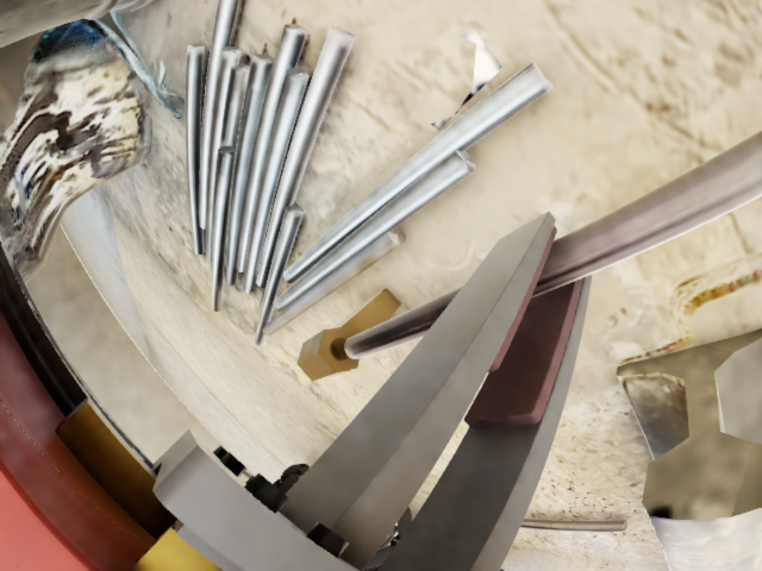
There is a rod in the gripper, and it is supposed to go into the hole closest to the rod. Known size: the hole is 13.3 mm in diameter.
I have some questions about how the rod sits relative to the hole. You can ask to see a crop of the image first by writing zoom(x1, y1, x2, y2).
zoom(310, 280, 430, 400)
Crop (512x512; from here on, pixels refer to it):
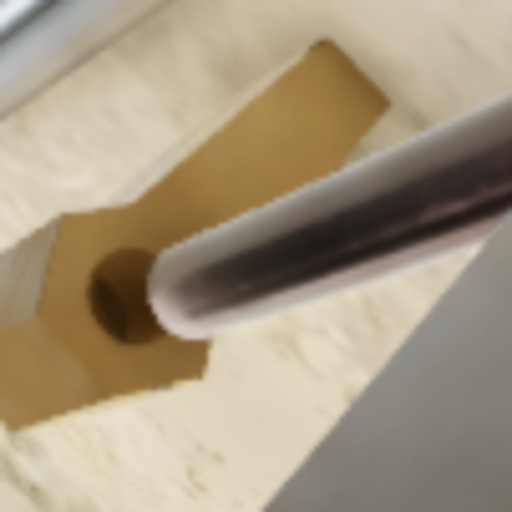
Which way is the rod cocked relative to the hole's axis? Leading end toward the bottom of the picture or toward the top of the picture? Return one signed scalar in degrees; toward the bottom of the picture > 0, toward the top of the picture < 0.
-2
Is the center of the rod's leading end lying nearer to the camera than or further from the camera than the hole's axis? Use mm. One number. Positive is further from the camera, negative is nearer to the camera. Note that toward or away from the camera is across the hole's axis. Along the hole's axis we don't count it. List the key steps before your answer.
Leading end at [188, 292], hole at [134, 296]
Gap along the axis ≈ 7.6 mm
Pushed straight in, it lands at [161, 304]
Its miss has a component of 21.1 px further from the camera
Scale that way ≈ 6.62 px/mm
Offset = 21.1 / 6.62 = 3.2 mm
Answer: 3.2
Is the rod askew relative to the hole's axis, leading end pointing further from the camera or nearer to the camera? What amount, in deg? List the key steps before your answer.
If it were straight, the rod would be seen about 31° from end-on
It's seen about 28° from end-on
Its rear end leans 31 - 28 = 3° nearer to the camera, so its leading end points further from the camera
Answer: Further, 3°
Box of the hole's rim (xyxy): [88, 247, 179, 346]
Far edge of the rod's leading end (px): [226, 274]
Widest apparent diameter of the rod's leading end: 96 px
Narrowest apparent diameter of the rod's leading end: 84 px
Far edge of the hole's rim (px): [175, 278]
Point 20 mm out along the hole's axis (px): [207, 262]
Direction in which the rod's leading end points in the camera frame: [-0.51, 0.32, 0.80]
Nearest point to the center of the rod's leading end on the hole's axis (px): [160, 284]
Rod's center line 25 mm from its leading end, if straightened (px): [290, 246]
